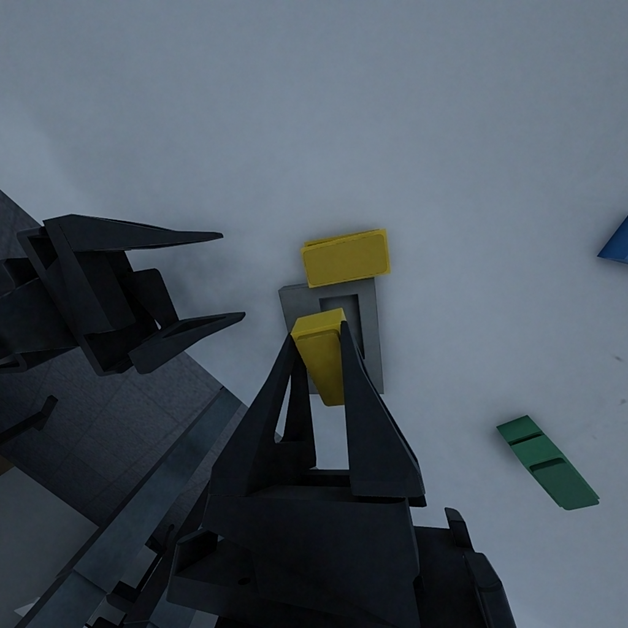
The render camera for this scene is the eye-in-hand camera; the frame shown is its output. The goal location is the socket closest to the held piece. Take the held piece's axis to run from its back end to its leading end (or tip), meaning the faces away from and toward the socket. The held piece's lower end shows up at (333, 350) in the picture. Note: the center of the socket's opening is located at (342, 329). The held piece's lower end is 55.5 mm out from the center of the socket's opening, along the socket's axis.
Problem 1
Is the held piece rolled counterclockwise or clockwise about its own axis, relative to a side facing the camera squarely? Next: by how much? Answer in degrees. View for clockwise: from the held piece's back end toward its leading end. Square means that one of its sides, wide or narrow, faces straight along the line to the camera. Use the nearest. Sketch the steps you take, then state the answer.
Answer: Across its leading end, its midline runs from (313, 353) to (355, 346)
Square to the camera, that would run from (311, 347) to (355, 353)
So it's rolled about 23° counterclockwise
Answer: Counterclockwise, 23°
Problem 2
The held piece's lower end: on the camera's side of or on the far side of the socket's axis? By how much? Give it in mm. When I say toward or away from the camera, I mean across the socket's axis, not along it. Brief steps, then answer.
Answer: Leading end at (333, 350), socket at (342, 329)
Gap along the axis ≈ 55.5 mm
Pushed straight in, it lands at (339, 320)
Its miss has a component of 8.1 px towards the camera
Scale that way ≈ 0.94 px/mm
Offset = 8.1 / 0.94 = 8.6 mm
Answer: Camera's side, 8.6 mm
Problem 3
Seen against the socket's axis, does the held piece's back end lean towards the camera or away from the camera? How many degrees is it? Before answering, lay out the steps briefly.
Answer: If it were straight, the held piece would be seen about 31° from end-on
It's seen about 39° from end-on
Its back end leans 39 - 31 = 8° away from the camera, so its leading end points towards the camera
Answer: Away, 8°
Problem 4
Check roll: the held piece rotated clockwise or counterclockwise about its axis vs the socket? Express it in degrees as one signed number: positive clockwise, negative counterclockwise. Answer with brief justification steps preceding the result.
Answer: Across its leading end, its midline runs from (313, 353) to (355, 346)
Matched to the socket, that would run from (312, 351) to (355, 348)
So it's rolled about 8° counterclockwise
Answer: -8
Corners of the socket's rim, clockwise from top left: (318, 298), (357, 293), (365, 359), (329, 360)
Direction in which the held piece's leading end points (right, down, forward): [0.16, -0.49, 0.86]
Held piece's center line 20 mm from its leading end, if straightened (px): (329, 366)
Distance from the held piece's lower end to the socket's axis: 9.6 mm
